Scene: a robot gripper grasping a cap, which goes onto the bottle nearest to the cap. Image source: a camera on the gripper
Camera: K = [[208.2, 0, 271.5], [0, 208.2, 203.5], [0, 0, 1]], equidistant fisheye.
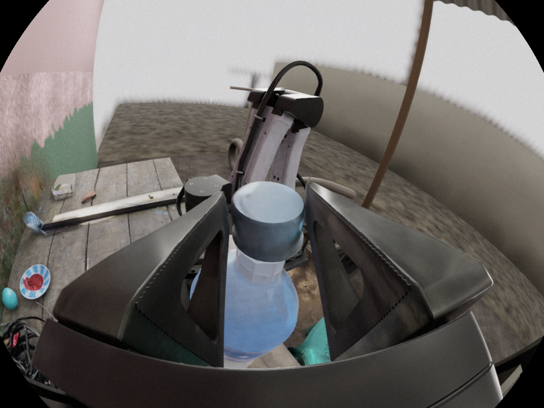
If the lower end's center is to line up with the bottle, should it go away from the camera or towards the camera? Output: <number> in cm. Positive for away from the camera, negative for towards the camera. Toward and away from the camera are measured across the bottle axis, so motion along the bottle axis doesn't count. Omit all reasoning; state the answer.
+0.60

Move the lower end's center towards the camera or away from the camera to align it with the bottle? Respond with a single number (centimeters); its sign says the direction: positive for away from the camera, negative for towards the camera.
+0.60

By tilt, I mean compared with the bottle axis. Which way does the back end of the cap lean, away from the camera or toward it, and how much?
Toward the camera, 5.8 degrees.

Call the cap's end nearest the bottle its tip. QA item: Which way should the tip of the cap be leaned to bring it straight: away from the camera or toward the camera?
The tip should be leaned 5.8° toward the camera.

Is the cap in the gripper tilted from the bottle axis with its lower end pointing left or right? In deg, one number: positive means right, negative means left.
+5.4

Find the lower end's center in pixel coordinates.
(267, 234)

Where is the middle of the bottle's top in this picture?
(263, 244)

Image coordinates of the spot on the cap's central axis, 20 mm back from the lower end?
(271, 200)

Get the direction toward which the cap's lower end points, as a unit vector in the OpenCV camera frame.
[-0.09, 0.79, 0.61]

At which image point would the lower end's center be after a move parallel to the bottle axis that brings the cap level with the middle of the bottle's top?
(263, 252)

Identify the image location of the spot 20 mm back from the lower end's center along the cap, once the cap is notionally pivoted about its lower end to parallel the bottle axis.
(276, 199)
